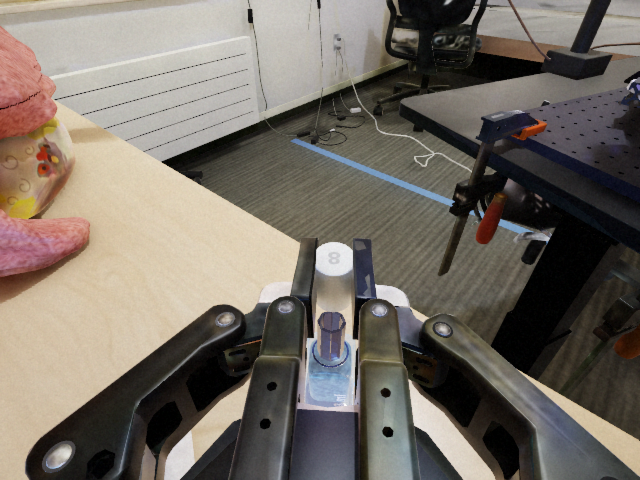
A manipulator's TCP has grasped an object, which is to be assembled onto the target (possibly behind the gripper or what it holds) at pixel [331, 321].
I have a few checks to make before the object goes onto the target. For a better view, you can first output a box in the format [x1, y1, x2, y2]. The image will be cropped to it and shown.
[260, 220, 410, 370]
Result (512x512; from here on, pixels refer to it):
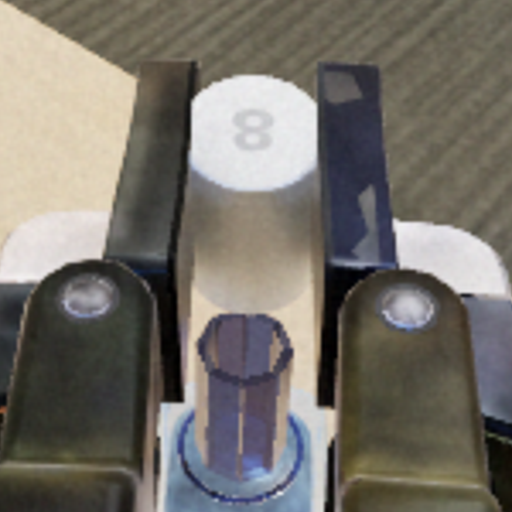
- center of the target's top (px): [244, 346]
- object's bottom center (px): [250, 255]
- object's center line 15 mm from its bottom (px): [252, 191]
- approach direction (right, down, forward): [0.00, 0.76, 0.65]
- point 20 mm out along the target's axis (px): [248, 250]
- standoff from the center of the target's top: 15 mm
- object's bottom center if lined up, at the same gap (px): [247, 274]
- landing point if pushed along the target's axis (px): [247, 327]
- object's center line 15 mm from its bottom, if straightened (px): [254, 175]
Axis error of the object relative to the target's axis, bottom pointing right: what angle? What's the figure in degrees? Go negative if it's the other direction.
+1
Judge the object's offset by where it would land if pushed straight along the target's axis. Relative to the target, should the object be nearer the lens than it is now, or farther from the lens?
Nearer
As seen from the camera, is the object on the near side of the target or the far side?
far
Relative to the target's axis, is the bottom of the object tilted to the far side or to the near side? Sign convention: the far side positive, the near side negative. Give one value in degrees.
+10
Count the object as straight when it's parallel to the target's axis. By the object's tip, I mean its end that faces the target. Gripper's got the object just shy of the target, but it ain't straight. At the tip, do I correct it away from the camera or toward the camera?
Toward
